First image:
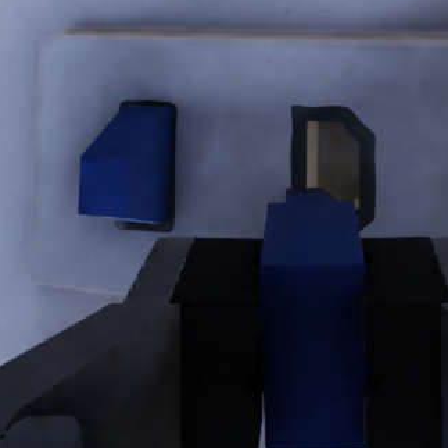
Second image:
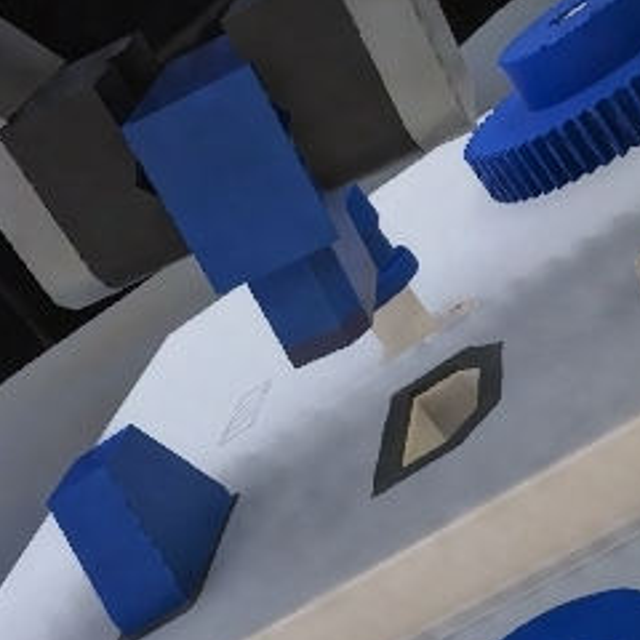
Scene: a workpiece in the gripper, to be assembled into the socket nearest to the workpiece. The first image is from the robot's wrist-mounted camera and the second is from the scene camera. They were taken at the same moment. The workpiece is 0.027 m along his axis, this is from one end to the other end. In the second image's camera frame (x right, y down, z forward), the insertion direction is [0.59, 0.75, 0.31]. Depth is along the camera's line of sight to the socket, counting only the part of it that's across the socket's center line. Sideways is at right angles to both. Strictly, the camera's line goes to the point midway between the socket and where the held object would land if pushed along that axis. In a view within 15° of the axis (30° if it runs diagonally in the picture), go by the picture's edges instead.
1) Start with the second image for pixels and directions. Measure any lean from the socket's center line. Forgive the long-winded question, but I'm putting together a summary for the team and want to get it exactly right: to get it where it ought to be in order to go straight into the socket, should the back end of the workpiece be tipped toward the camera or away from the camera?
Away
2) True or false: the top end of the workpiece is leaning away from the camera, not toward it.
False
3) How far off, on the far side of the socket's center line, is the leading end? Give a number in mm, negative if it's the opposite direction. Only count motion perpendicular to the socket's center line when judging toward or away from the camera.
-5.5
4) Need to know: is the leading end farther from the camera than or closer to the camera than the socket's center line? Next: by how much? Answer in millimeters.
Closer, 5.5 mm
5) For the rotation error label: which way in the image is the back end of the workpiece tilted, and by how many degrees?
Right, 9°
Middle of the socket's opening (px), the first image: (332, 173)
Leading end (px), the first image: (313, 240)
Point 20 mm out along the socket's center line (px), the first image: (310, 209)
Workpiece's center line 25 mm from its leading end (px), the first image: (312, 346)
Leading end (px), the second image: (339, 313)
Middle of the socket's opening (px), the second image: (439, 406)
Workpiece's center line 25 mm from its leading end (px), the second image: (211, 82)
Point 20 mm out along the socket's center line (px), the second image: (325, 260)
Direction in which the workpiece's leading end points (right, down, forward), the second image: [0.43, 0.78, 0.46]
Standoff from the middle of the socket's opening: 16.0 mm
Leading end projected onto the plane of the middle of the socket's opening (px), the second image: (433, 434)
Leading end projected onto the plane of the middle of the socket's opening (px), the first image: (330, 206)
